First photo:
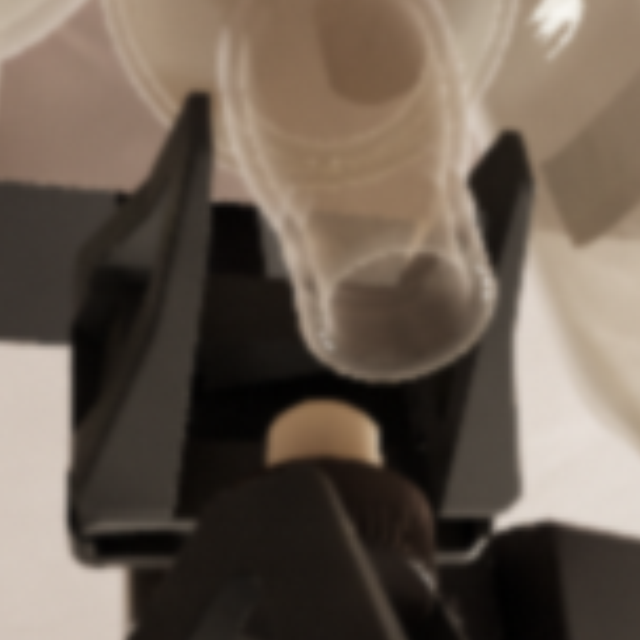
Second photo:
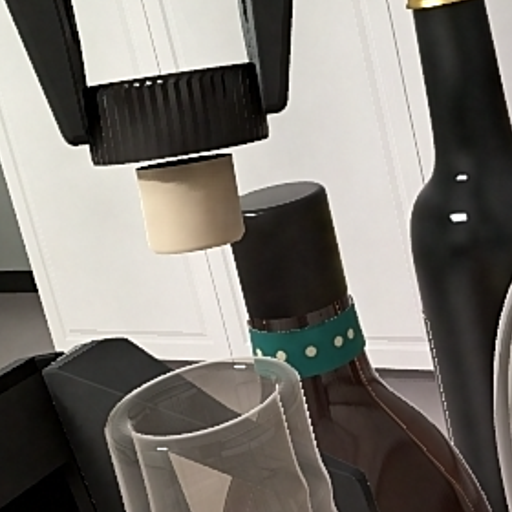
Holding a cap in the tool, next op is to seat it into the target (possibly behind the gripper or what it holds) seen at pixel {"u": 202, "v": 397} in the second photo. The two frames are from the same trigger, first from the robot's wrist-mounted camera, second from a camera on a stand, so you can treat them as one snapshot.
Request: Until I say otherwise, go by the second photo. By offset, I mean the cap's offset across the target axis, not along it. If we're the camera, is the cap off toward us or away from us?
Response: away from us
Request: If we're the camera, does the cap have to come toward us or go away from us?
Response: toward us
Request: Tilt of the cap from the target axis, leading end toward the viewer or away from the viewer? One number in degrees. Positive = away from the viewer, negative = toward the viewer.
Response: -6
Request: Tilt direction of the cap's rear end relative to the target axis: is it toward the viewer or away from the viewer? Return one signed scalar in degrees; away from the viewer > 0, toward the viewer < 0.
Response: +6
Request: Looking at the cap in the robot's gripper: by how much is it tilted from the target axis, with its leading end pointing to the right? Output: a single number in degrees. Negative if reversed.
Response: -5
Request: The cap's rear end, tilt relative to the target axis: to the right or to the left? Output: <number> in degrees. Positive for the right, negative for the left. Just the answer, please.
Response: +5
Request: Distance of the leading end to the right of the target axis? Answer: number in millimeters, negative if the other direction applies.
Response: +5.3
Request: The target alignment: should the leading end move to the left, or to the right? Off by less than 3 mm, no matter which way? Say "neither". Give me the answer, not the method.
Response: left
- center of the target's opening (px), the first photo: x=399, y=313
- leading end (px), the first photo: x=323, y=434
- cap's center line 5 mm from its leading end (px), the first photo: x=323, y=462
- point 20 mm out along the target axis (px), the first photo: x=425, y=412
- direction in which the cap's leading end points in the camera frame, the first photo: [-0.04, -0.82, 0.58]
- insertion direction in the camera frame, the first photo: [-0.17, -0.82, 0.55]
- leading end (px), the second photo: x=198, y=244
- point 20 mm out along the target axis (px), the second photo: x=169, y=274
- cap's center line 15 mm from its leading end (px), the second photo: x=182, y=151
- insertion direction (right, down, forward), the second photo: [0.21, 0.95, 0.22]
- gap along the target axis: 19.9 mm
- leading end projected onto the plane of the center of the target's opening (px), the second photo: x=227, y=358
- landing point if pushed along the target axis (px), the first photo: x=306, y=334
